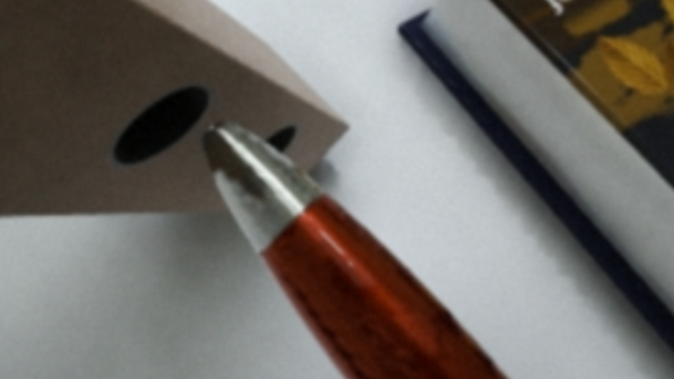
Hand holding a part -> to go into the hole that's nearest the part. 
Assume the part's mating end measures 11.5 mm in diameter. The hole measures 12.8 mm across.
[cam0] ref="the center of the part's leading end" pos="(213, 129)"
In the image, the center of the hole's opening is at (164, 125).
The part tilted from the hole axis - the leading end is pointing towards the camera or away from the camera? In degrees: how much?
towards, 7°
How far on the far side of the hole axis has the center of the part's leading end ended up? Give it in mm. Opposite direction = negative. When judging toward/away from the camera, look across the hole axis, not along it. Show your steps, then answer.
Leading end at (213, 129), hole at (164, 125)
Gap along the axis ≈ 5.0 mm
Pushed straight in, it lands at (187, 101)
Its miss has a component of 3.6 px towards the camera
Scale that way ≈ 3.46 px/mm
Offset = 3.6 / 3.46 = 1.0 mm
Answer: -1.0
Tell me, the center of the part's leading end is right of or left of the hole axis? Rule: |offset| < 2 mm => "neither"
right
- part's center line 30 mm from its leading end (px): (381, 322)
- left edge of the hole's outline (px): (117, 162)
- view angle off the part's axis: 75°
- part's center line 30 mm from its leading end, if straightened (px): (385, 320)
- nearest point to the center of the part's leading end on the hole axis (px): (188, 153)
